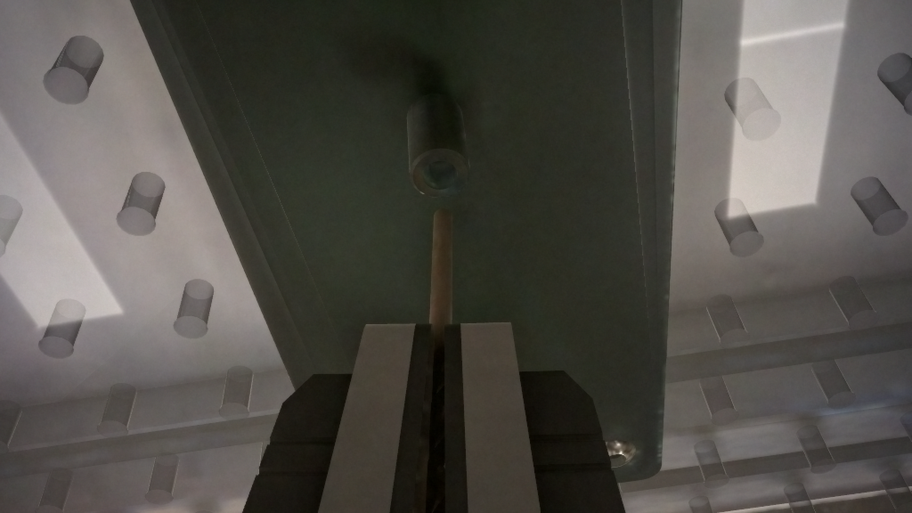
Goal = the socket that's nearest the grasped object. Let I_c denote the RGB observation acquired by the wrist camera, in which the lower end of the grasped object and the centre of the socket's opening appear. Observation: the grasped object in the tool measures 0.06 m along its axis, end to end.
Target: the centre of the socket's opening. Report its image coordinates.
x=440, y=175
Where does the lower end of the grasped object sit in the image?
x=443, y=215
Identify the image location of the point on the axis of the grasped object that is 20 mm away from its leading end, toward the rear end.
x=440, y=308
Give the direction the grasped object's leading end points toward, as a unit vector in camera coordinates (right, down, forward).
[0.00, -0.57, 0.82]
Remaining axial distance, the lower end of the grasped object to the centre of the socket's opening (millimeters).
2.0 mm
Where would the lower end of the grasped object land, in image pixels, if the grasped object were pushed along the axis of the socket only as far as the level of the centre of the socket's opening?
x=442, y=206
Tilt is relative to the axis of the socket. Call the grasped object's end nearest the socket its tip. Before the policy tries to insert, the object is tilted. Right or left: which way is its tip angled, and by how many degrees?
Right, 4 degrees
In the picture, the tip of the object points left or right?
right
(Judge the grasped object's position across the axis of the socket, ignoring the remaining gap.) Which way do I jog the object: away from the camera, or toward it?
toward
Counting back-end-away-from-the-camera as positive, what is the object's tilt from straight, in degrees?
-7 degrees
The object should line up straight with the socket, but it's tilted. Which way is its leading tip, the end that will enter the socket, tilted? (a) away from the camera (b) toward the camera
a
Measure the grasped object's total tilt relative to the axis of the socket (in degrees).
8
